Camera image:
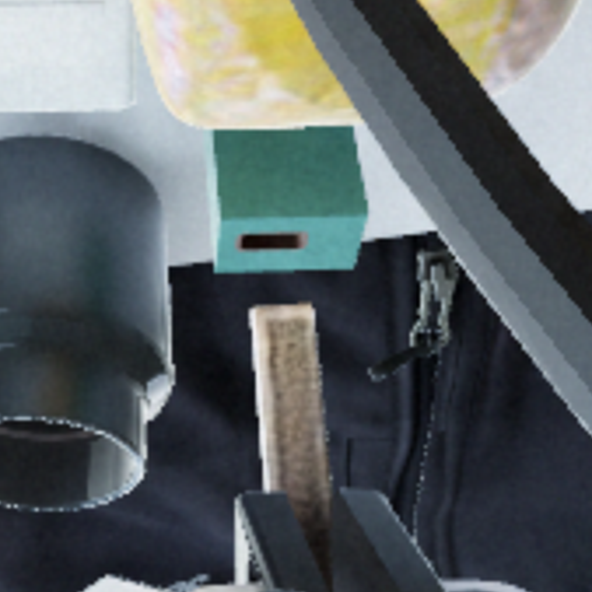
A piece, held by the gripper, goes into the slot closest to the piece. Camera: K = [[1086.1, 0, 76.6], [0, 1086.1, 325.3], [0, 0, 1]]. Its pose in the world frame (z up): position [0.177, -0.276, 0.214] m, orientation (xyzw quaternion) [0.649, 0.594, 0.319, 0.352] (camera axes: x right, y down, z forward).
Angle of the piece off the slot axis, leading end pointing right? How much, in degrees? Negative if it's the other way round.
1.5
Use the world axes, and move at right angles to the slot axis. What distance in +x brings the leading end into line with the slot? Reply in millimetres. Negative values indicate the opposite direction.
1.9
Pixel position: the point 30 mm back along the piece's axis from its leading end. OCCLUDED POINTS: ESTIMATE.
(296, 475)
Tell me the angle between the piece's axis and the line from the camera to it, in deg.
65.5 degrees
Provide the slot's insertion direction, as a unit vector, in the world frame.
[0.00, 0.00, -1.00]
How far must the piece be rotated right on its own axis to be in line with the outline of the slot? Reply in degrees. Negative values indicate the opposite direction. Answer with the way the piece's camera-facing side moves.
5.2
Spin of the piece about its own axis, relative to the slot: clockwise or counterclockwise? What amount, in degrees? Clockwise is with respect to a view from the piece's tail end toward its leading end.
counterclockwise, 5.2 degrees
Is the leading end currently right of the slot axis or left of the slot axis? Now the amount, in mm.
right, 0.3 mm
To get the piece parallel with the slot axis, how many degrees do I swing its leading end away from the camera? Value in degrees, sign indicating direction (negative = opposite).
9.1
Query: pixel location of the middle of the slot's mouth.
(271, 241)
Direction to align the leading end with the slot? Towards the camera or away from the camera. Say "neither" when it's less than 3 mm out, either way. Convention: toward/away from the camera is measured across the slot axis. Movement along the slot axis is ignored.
neither
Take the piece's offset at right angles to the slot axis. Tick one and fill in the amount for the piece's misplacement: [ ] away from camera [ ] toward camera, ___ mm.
Toward camera, 1.9 mm
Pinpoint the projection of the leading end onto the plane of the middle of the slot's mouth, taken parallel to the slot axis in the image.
(272, 235)
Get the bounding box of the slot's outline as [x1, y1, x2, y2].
[239, 232, 305, 250]
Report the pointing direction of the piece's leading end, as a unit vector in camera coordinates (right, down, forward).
[-0.01, -0.91, 0.41]
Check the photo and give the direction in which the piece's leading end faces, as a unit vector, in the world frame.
[-0.16, 0.01, -0.99]
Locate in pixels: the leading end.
(281, 307)
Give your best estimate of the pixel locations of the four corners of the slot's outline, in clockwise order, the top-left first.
(241, 234), (305, 232), (302, 248), (239, 250)
